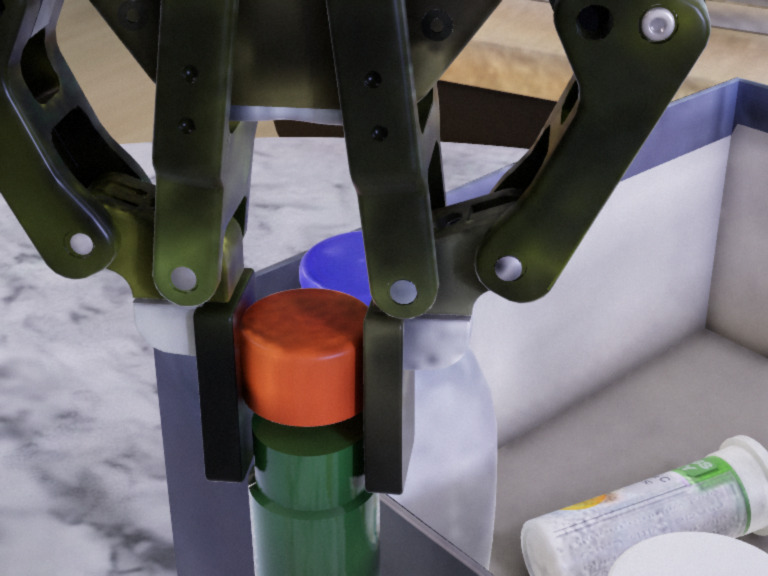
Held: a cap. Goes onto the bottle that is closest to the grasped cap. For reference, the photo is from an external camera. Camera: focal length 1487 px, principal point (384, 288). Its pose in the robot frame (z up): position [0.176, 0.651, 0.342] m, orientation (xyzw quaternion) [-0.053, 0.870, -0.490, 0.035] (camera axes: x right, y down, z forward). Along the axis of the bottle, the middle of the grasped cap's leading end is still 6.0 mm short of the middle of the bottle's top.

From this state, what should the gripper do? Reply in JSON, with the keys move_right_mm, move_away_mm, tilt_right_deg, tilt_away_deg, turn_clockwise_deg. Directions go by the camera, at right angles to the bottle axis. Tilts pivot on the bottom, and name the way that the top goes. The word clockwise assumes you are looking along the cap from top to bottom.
{"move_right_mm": 0.0, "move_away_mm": -1.7, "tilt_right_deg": 0, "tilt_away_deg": -2, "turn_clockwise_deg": 0}

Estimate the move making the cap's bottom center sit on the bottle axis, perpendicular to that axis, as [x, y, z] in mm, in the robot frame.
[-0.3, 1.7, 0.0]

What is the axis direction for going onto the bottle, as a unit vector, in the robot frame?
[0.00, 0.00, -1.00]

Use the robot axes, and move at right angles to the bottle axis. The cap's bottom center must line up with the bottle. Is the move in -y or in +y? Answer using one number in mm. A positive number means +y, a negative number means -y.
1.7
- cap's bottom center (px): (309, 388)
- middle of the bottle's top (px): (310, 419)
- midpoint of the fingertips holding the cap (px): (312, 461)
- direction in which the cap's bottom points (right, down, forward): [0.01, 0.87, 0.48]
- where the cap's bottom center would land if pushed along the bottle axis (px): (310, 414)
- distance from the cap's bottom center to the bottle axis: 1.7 mm
